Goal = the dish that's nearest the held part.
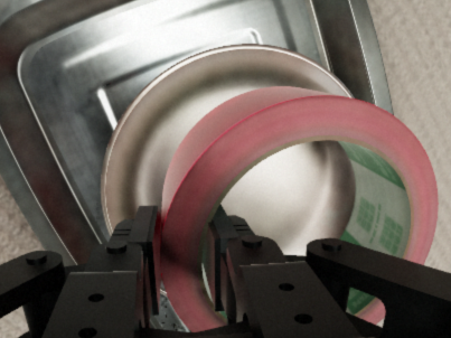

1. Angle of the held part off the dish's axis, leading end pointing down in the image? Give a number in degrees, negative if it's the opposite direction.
2
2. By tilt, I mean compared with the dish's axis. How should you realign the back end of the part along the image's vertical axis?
Tilt it down
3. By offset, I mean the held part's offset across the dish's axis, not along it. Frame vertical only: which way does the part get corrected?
Toward the bottom
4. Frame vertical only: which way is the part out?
Toward the top
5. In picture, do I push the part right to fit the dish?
No
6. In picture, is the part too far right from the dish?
Yes
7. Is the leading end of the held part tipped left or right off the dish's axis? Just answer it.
right
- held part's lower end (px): (280, 205)
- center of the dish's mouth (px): (251, 195)
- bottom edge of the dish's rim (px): (247, 305)
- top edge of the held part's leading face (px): (284, 86)
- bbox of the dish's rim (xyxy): [108, 50, 370, 306]
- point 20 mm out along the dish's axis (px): (264, 213)
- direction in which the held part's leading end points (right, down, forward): [-0.16, -0.30, 0.94]
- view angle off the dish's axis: 28 degrees
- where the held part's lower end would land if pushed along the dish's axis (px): (267, 191)
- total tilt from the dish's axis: 4 degrees
